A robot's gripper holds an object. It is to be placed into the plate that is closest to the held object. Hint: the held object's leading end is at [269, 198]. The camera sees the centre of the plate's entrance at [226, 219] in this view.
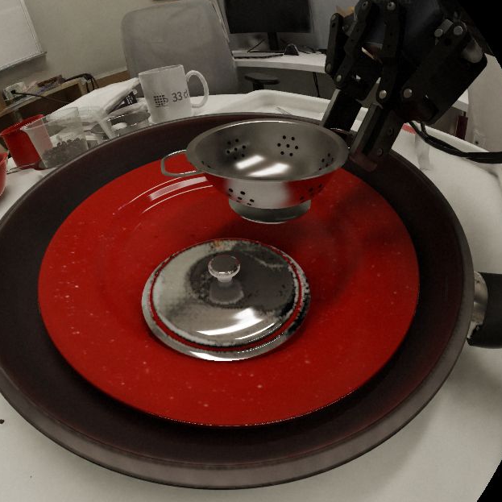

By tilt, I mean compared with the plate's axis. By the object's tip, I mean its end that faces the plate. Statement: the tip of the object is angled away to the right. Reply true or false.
true

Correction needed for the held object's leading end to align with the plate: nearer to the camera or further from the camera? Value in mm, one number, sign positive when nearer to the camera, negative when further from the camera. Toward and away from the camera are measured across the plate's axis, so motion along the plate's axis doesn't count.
14
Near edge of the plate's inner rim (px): [195, 415]
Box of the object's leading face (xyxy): [228, 179, 310, 223]
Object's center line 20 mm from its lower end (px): [268, 171]
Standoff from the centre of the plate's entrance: 7 mm
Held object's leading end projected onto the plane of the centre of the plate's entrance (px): [269, 207]
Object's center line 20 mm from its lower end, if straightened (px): [269, 171]
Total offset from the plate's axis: 33 mm
